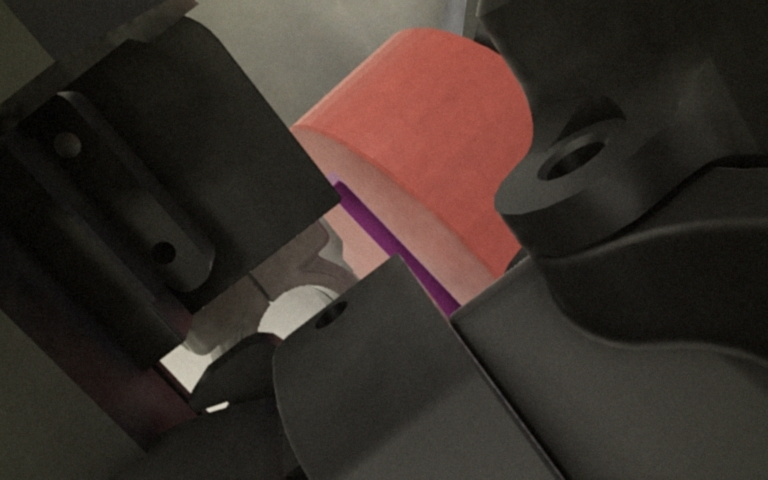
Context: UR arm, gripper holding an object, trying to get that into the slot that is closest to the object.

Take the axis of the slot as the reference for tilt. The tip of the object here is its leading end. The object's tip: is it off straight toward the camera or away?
Away, by 9.9°.

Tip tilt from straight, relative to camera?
9.9° away from the camera.

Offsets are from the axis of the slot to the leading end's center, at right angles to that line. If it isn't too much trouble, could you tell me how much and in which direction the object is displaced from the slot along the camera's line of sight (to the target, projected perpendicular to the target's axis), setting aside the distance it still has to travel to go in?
5 mm toward the camera

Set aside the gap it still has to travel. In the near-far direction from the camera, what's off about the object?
It's too near the camera.

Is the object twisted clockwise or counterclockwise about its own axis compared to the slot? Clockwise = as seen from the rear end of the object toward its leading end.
Clockwise

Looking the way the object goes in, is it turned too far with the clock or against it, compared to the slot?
With it
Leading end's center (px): (359, 280)
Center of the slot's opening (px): (409, 264)
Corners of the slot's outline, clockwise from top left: (339, 178), (497, 342), (469, 339), (327, 192)
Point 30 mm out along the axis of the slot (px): (320, 354)
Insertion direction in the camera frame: [0.69, -0.69, 0.23]
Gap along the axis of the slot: 12 mm
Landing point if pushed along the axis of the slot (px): (395, 244)
